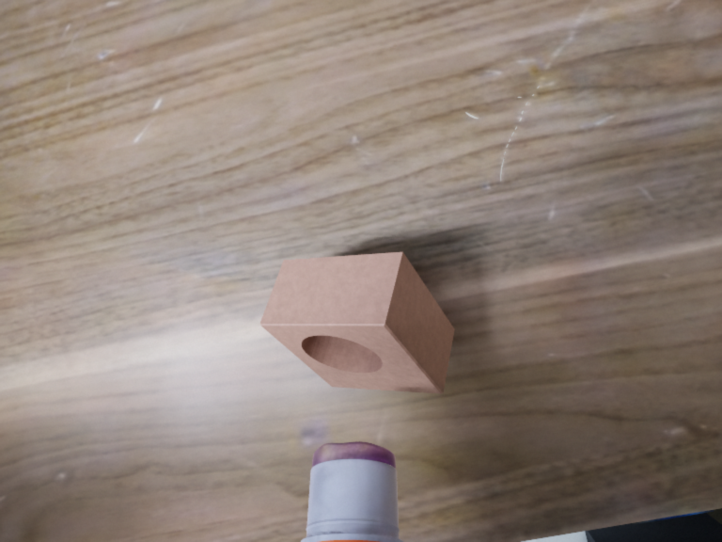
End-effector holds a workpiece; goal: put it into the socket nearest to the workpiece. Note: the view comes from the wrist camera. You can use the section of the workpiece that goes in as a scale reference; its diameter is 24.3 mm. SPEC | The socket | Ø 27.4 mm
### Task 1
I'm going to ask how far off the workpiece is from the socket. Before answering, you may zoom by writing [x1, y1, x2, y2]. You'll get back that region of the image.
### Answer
[230, 252, 520, 542]
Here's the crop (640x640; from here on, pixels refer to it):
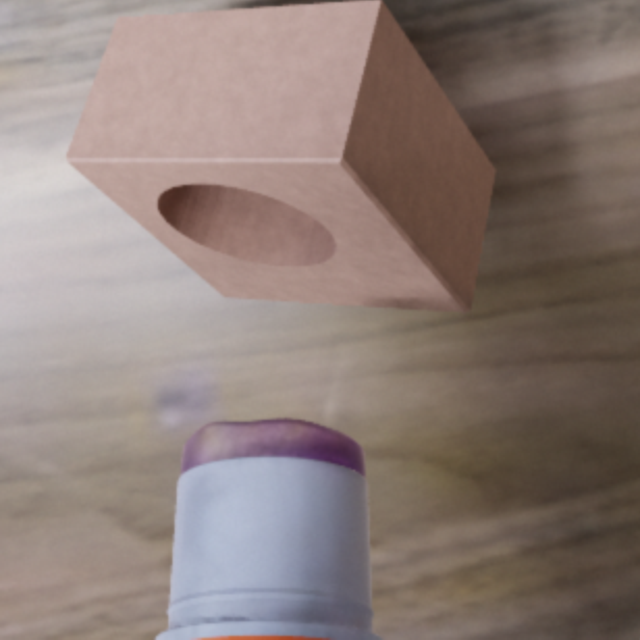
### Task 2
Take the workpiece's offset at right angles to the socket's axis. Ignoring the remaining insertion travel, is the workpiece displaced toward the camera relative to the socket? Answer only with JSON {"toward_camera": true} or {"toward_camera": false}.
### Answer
{"toward_camera": true}
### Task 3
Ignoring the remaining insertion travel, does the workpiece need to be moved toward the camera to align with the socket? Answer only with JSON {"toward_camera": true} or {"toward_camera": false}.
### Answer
{"toward_camera": false}
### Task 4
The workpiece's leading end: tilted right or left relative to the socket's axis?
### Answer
left
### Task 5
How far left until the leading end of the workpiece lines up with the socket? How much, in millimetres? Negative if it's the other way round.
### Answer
11.1
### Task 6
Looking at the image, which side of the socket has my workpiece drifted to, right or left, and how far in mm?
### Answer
Right, 11.1 mm
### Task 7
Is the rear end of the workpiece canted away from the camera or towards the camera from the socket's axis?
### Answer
towards
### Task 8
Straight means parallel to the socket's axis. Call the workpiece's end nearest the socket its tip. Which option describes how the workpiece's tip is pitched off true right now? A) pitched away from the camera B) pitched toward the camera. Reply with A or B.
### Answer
A
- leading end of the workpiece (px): x=272, y=439
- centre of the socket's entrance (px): x=246, y=227
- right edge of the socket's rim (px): x=335, y=251
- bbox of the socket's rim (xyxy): [157, 183, 335, 266]
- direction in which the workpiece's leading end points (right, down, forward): [0.01, -0.82, 0.57]
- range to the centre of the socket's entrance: 19.0 cm
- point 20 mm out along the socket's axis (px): x=209, y=356
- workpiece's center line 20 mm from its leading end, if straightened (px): x=232, y=601
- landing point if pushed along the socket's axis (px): x=326, y=225
